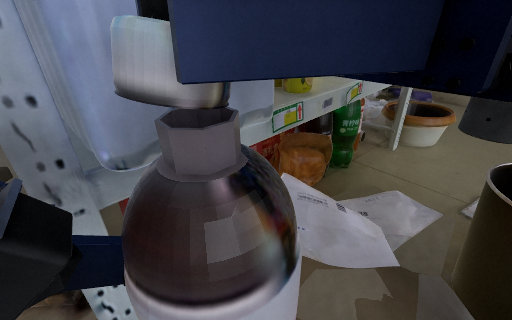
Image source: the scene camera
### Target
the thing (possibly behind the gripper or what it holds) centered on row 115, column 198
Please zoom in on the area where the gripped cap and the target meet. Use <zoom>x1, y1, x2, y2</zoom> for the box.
<zoom>60, 0, 290, 230</zoom>
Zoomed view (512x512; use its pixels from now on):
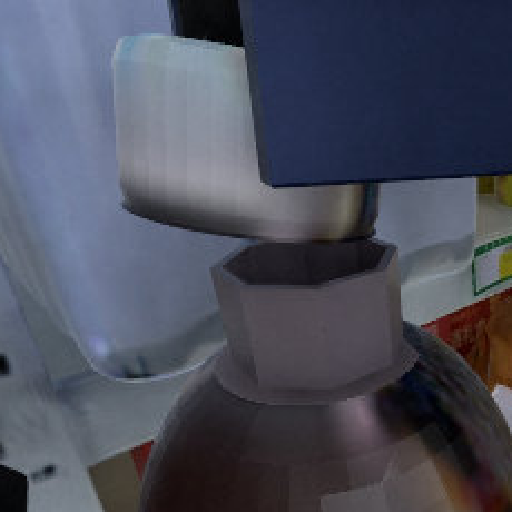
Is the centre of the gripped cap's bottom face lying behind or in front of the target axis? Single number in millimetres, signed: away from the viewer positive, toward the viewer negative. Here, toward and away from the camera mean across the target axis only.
-1.3
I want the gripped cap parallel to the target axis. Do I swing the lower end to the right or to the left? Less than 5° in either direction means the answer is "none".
right
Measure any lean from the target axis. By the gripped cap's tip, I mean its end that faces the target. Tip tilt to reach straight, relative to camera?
2.7° away from the camera.
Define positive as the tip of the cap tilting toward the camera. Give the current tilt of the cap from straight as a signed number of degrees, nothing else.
2.7
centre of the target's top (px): (307,256)
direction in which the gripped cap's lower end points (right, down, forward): [-0.16, 0.91, 0.37]
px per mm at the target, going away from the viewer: 2.1
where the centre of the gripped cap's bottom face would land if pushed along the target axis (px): (266,263)
